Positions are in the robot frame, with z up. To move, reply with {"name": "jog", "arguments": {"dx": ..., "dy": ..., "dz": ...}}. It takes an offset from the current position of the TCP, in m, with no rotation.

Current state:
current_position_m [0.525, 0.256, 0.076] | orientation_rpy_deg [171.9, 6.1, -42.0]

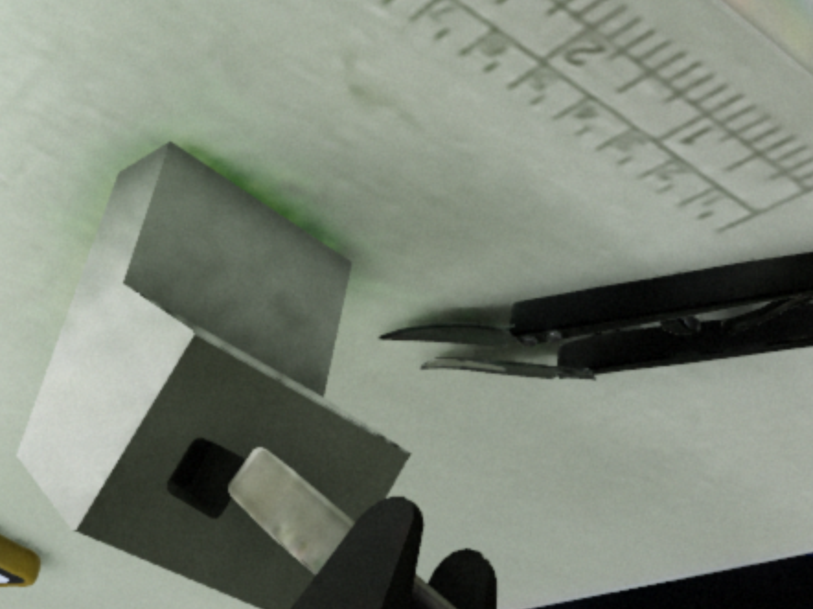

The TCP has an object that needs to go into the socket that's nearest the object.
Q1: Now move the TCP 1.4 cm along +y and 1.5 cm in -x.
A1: {"name": "jog", "arguments": {"dx": -0.015, "dy": 0.014, "dz": 0.000}}
